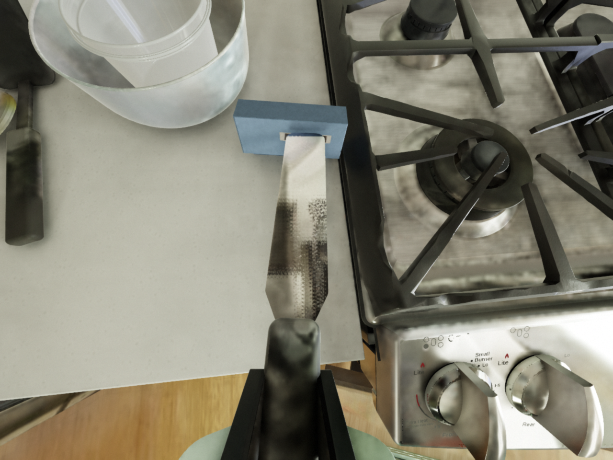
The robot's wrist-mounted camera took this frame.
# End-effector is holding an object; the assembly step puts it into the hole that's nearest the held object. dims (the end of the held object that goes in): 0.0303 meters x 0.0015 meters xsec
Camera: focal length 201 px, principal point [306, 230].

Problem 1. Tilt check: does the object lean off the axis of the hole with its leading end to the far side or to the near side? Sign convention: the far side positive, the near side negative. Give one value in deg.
-1

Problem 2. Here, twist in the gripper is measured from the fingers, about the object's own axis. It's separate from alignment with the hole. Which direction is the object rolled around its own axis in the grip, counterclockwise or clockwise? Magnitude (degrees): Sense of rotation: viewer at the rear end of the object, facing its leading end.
counterclockwise, 3°

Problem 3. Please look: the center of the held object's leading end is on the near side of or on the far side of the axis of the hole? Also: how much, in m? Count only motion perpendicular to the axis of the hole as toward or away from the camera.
near side, 0.0075 m

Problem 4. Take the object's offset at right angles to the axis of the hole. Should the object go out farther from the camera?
Yes

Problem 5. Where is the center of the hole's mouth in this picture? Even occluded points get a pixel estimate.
[305, 138]

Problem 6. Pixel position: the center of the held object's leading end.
[305, 133]

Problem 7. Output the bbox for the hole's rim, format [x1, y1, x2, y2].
[283, 133, 327, 143]

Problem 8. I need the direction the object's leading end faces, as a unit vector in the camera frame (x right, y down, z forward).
[0.04, -0.89, 0.45]

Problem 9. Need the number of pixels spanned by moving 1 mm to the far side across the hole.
1.0

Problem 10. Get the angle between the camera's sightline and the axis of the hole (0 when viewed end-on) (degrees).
38°

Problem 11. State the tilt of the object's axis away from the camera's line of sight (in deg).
38°

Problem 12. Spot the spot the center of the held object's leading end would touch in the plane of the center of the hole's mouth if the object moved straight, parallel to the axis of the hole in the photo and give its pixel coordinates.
[305, 130]
